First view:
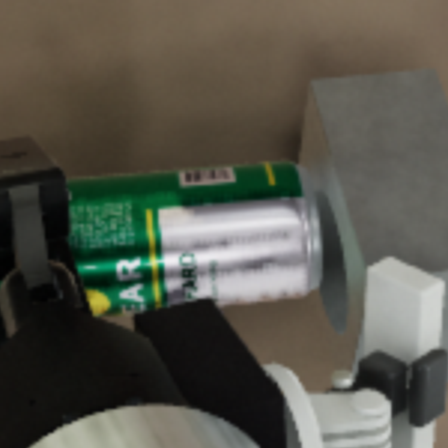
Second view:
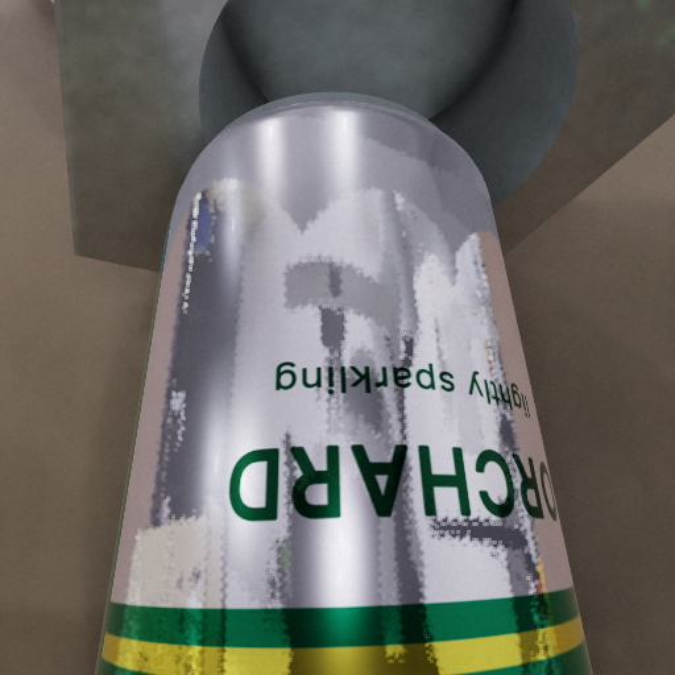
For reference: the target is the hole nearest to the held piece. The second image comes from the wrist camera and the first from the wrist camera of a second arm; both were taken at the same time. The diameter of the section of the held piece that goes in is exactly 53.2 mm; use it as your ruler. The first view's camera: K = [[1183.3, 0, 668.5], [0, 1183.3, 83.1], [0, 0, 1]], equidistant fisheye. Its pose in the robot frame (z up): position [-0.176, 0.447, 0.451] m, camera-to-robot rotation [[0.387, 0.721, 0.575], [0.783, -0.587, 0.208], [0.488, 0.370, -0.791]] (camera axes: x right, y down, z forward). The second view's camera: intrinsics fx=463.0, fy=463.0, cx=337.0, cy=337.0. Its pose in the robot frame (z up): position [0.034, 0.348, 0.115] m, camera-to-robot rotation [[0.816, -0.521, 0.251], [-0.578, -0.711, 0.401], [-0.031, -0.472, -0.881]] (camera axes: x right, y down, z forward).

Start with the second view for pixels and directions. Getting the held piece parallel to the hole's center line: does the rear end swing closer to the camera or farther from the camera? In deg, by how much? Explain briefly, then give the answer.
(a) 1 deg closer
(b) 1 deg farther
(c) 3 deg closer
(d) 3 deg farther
Leading end at (330, 208)
50 mm back along its center line: (338, 501)
If it were straight, that would be at (340, 498)
The difference has a component of 3.8 px farther from the camera
At about 1.38 px/mm, that's 3.8 / 1.38 = 2.8 mm
Its rear end leans asin(2.8 / 50) = 3° that way, so its leading end points closer to the camera
=> c

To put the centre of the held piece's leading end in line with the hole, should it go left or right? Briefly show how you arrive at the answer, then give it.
Leading end at (330, 208), hole at (383, 134)
Gap along the axis ≈ 3.6 mm
Pushed straight in, it lands at (330, 194)
Its miss has a component of 56.9 px left
Scale that way ≈ 5.82 px/mm
Offset = 56.9 / 5.82 = 9.8 mm
=> right

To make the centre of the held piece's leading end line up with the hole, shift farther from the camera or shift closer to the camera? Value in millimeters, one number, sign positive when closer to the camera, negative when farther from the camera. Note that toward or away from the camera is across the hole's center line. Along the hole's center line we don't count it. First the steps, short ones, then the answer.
The second view: leading end at (330, 208), hole at (383, 134)
The first view: leading end at (310, 227), hole at (328, 261)
Let g be the gap along the axis, d the offset away from the second view's camera, and s the offset to the right in the second view
s ≈ -9.8 mm
In the second view it looks 10.7 mm out along the axis: 0.62 g + 0.78 d + 0.08 s = 10.7
In the first view it looks 4.7 mm out along the axis: 0.98 g + 0.18 d + 0.1 s = 4.7
Solving: g = 3.6 mm, d = 11.8 mm
=> 11.8

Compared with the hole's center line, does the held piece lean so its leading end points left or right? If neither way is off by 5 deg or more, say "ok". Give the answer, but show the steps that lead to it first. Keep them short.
Leading end at (330, 208)
50 mm back along its center line: (338, 501)
If it were straight, that would be at (340, 498)
The difference has a component of 3.6 px left
At about 7.55 px/mm, that's 3.6 / 7.55 = 0.5 mm
Its rear end leans asin(0.5 / 50) = 1° that way, so its leading end points right
=> ok
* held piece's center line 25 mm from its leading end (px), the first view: (248, 233)
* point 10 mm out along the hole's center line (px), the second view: (388, 179)
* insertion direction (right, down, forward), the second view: [-0.03, -0.88, 0.47]
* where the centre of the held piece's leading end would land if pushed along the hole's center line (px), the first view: (319, 225)

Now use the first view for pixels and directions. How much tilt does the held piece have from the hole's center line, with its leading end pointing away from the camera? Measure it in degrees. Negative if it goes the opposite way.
-3

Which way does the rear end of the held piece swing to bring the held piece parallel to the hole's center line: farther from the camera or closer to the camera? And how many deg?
3 deg closer

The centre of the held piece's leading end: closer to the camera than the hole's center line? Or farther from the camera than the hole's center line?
farther

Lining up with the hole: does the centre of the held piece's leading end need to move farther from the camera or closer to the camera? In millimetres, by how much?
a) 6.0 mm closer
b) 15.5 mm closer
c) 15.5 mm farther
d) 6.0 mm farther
a
